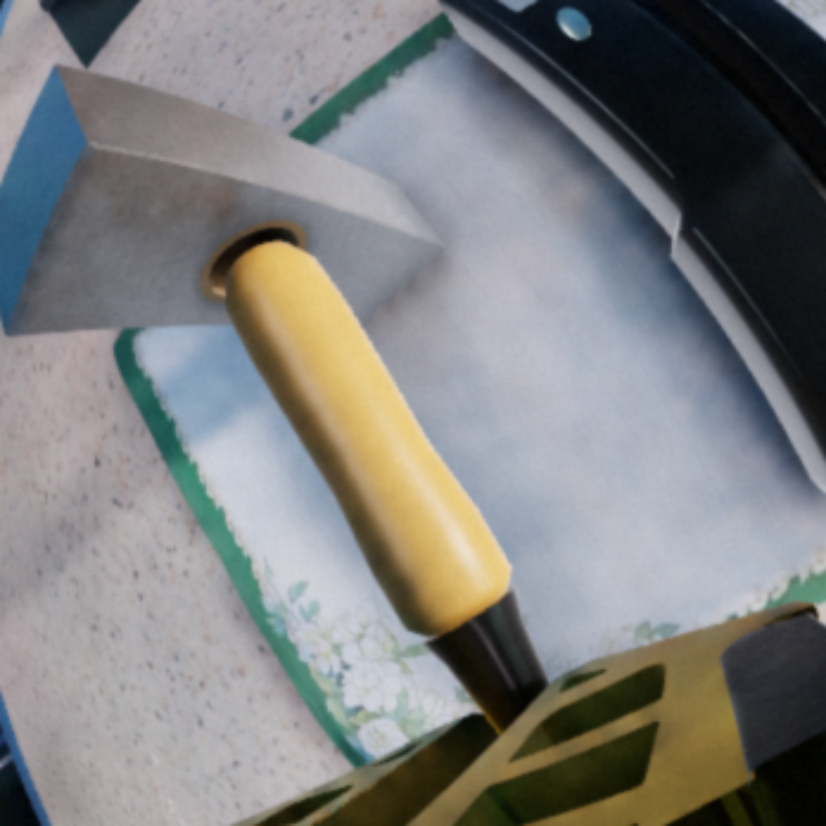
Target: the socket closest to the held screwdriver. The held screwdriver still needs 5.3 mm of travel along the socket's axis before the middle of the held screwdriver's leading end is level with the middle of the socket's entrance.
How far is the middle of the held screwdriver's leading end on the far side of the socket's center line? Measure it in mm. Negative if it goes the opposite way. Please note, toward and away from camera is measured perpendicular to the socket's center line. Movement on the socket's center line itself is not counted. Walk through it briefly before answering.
Leading end at (258, 265), socket at (254, 263)
Gap along the axis ≈ 5.3 mm
Pushed straight in, it lands at (243, 241)
Its miss has a component of 24.3 px nearer to the camera
Scale that way ≈ 3.59 px/mm
Offset = 24.3 / 3.59 = 6.8 mm
Answer: -6.8
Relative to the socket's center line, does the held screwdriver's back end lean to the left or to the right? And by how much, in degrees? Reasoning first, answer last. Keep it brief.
Leading end at (258, 265)
50 mm back along its center line: (446, 577)
If it were straight, that would be at (447, 574)
The difference has a component of 2.6 px to the left
At about 8.22 px/mm, that's 2.6 / 8.22 = 0.3 mm
Its back end leans asin(0.3 / 50) = 0° that way
Answer: 0°
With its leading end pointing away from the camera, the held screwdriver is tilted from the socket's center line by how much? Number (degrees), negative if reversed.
3
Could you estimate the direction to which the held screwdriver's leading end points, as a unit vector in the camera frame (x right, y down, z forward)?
[-0.51, -0.85, 0.11]
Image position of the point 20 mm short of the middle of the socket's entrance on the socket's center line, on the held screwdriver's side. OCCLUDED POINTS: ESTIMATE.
(313, 360)
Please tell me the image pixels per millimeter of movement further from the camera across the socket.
3.4
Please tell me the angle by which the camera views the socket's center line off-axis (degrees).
56°
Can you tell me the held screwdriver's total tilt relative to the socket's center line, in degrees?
3°
